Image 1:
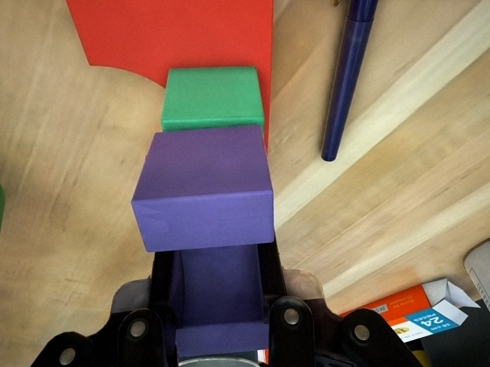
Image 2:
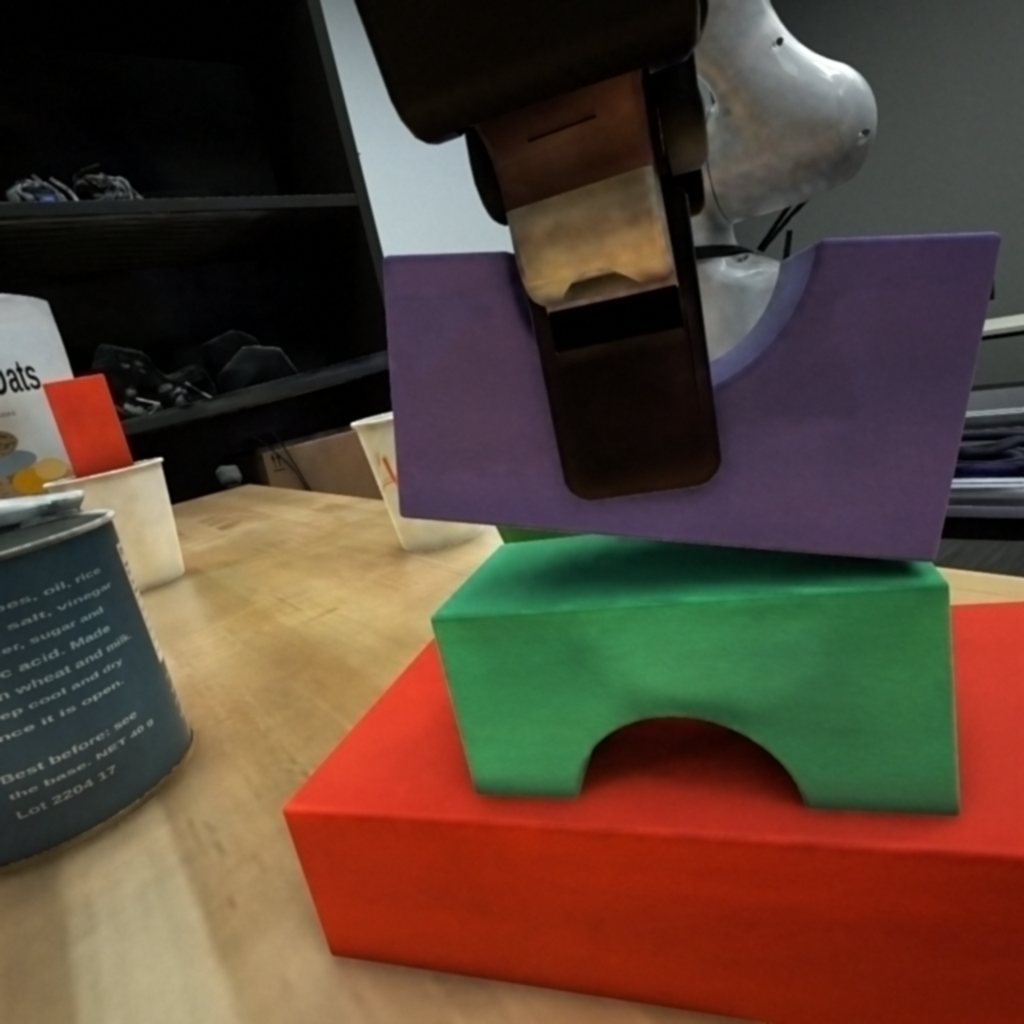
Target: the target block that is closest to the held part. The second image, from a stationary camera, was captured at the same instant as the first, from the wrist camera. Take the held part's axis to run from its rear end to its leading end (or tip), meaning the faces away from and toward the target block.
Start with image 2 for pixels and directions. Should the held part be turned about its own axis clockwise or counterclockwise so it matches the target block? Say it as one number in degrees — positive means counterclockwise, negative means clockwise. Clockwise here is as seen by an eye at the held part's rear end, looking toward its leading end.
-1.7

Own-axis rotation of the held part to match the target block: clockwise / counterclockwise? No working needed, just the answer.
clockwise

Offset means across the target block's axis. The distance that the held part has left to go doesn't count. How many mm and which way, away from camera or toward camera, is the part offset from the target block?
0.7 mm away from the camera.

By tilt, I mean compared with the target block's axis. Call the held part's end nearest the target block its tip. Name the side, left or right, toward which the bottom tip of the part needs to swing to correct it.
right

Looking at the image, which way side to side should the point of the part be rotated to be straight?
Right

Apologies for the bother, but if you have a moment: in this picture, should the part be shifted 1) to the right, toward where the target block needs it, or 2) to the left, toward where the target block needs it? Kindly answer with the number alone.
1

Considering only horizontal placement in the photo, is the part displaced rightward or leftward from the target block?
It's displaced leftward.

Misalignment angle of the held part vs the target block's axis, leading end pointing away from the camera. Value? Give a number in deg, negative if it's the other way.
+2.3

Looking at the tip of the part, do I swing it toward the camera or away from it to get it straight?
Toward
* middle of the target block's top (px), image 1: [219, 191]
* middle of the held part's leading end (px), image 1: [218, 211]
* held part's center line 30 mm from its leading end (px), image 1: [218, 267]
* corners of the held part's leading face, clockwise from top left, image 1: [154, 131], [261, 123], [266, 269], [187, 276]
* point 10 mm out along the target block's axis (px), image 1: [219, 209]
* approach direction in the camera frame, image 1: [-0.05, -0.73, 0.68]
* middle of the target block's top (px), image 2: [664, 556]
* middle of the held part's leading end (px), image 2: [647, 502]
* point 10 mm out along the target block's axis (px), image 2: [656, 501]
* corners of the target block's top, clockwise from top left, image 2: [496, 541], [884, 501], [958, 581], [425, 615]
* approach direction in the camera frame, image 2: [0.20, 0.95, 0.23]
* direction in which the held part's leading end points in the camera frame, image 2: [0.01, 0.95, 0.31]
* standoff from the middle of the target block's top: 9.7 mm
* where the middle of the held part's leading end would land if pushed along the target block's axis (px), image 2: [655, 556]
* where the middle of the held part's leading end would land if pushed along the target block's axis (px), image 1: [218, 193]
